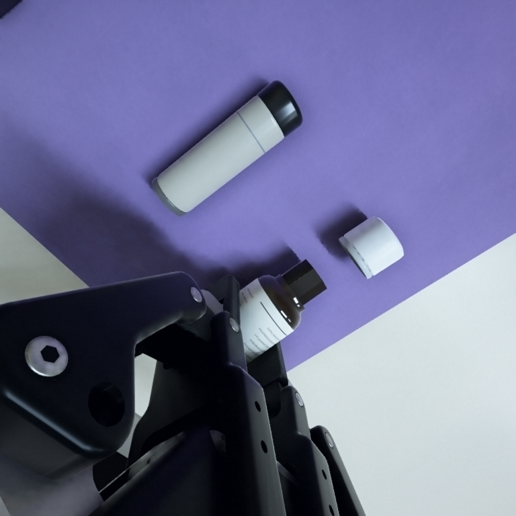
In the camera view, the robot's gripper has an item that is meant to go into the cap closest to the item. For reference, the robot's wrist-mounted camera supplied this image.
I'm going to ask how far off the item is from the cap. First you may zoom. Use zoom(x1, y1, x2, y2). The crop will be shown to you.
zoom(210, 160, 430, 380)
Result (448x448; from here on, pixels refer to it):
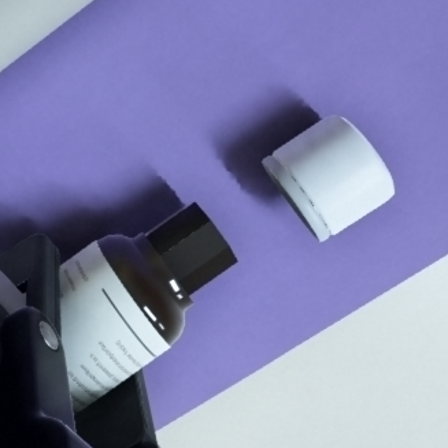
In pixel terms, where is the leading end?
(214, 230)
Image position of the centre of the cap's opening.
(290, 201)
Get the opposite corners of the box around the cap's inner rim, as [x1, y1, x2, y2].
[264, 164, 317, 238]
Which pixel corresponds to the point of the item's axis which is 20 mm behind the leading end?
(139, 283)
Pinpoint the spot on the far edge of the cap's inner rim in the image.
(288, 202)
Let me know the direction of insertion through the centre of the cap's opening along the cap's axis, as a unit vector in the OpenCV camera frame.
[0.80, -0.57, -0.19]
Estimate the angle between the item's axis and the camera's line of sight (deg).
84
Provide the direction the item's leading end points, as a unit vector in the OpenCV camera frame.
[0.81, -0.58, -0.03]
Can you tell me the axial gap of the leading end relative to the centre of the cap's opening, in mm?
17
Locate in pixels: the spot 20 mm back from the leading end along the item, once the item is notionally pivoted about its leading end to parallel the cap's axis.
(139, 280)
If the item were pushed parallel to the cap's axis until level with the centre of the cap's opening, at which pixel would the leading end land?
(280, 186)
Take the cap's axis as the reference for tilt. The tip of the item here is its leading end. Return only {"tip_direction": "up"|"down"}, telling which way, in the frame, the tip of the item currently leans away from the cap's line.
{"tip_direction": "up"}
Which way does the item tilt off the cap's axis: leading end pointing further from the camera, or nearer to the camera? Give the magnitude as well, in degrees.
9° further
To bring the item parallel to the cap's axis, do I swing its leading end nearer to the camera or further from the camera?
Nearer
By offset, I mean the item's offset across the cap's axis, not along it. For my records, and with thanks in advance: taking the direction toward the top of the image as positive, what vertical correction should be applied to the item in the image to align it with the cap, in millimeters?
-4 mm
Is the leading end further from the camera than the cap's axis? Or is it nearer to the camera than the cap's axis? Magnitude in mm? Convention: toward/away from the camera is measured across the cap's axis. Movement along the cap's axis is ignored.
Hard to tell from this view: probably between 18 mm nearer and 3 mm further. I'd look again from closer, or from another side.
